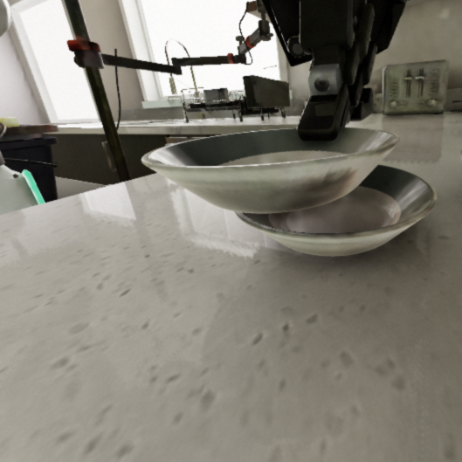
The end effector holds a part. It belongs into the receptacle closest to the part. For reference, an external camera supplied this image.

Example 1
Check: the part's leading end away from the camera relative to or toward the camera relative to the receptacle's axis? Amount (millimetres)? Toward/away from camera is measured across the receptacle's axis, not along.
11 mm toward
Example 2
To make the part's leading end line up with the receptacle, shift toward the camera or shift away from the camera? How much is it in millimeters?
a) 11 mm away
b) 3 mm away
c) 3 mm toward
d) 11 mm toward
a
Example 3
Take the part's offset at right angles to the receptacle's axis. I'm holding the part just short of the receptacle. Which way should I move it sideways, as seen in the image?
Right.
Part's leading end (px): (287, 186)
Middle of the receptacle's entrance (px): (333, 185)
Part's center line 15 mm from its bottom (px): (283, 150)
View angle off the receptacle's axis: 71 degrees
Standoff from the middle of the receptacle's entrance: 5 mm
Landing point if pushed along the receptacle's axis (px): (288, 197)
